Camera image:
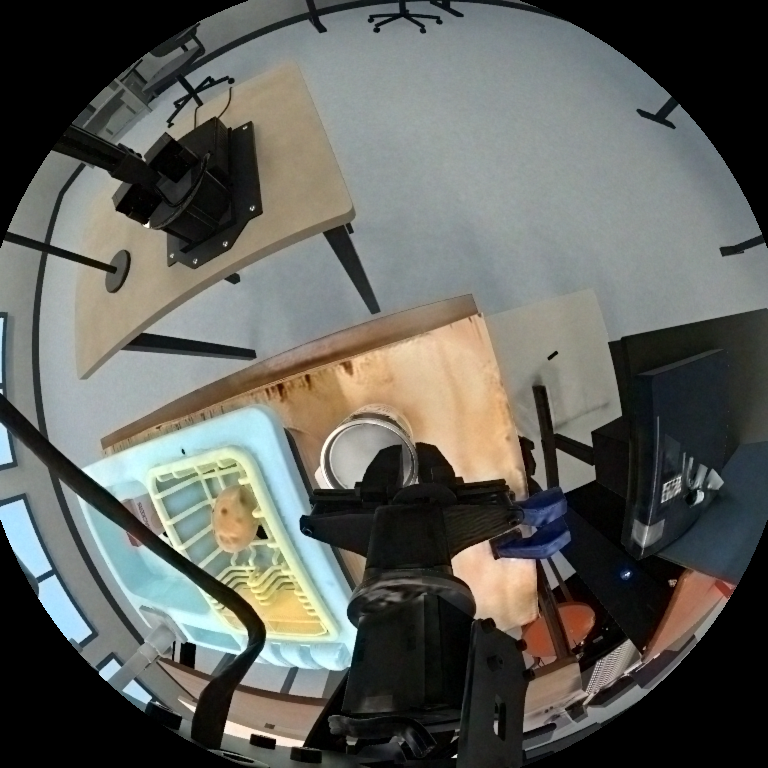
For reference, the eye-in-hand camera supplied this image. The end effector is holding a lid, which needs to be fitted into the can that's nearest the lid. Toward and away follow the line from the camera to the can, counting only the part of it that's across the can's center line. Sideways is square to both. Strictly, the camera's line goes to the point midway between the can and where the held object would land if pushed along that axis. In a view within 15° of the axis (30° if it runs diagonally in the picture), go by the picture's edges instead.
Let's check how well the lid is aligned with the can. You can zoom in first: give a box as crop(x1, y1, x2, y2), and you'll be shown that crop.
crop(260, 400, 440, 580)
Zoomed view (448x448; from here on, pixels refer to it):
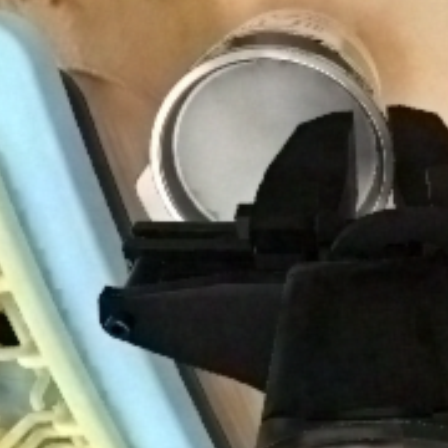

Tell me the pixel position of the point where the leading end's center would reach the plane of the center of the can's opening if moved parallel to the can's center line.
(279, 140)

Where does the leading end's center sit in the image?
(273, 153)

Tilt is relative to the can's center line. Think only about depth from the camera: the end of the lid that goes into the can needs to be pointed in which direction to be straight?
Away from the camera

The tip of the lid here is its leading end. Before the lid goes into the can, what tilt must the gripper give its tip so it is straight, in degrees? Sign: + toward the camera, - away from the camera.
-4.6°

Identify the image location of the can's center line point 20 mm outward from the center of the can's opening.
(264, 156)

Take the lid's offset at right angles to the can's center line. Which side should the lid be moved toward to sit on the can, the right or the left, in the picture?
left

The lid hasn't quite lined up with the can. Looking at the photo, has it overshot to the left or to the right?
It has overshot to the right.

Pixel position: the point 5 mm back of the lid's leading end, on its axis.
(271, 160)

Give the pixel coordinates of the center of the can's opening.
(274, 134)

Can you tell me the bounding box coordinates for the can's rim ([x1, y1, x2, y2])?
[174, 31, 378, 229]

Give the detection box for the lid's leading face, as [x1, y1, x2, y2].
[172, 53, 378, 242]

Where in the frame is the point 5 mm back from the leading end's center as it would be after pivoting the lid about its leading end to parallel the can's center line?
(271, 158)

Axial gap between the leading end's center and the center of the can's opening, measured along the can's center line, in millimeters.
12 mm

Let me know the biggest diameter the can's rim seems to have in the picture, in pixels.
206 px

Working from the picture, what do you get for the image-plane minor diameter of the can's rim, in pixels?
194 px

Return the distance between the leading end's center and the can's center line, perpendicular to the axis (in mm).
2 mm
